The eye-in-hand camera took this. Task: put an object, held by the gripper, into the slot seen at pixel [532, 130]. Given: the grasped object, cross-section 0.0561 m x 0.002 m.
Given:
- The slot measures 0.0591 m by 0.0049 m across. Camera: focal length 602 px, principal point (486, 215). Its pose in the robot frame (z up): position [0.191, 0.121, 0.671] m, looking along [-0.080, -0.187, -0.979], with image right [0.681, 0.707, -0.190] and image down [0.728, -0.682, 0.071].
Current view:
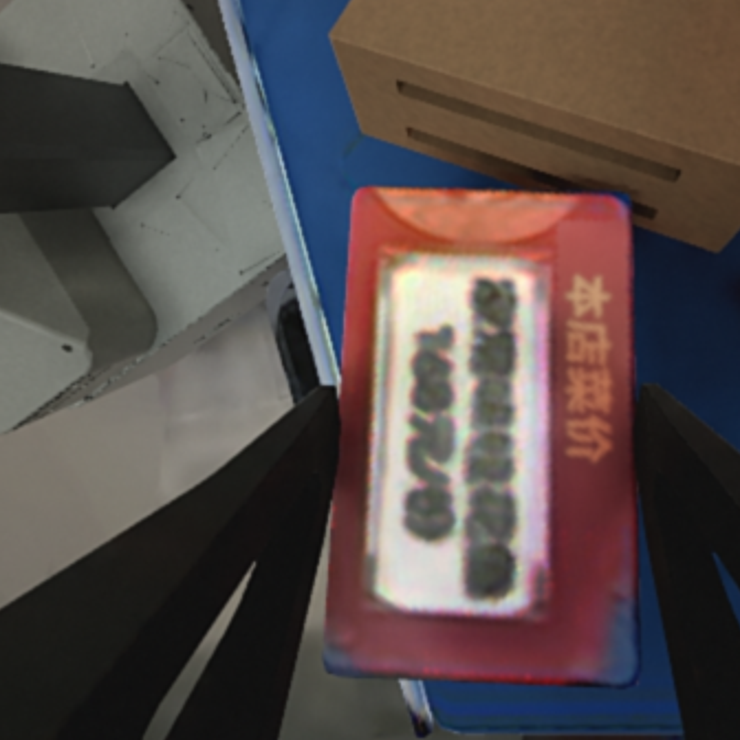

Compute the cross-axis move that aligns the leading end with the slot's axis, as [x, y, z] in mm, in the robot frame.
[1.9, 5.2, 6.0]
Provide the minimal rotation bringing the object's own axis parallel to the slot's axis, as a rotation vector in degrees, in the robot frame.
[-9, -16, -16]
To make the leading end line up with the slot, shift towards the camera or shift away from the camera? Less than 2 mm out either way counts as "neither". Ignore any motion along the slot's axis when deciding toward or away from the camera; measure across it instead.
towards
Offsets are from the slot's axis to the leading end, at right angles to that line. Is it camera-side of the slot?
No.
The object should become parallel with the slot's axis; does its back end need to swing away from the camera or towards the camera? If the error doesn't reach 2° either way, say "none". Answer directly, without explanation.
towards
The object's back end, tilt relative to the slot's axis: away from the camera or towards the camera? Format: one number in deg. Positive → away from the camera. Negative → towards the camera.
13
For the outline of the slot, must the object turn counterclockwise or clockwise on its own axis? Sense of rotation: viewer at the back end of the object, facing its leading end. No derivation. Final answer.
counterclockwise
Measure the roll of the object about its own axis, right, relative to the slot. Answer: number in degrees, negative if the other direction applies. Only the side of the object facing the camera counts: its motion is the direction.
2
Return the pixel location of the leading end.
(491, 189)
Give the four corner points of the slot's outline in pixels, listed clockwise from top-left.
(395, 79), (682, 170), (675, 183), (398, 94)
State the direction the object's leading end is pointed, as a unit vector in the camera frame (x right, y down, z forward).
[0.02, -0.98, 0.18]
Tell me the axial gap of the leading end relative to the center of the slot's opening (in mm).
11.8 mm
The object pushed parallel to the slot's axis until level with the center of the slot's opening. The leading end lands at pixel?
(511, 143)
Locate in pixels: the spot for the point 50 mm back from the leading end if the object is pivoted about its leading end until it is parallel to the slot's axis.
(385, 432)
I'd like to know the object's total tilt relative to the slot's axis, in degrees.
25°
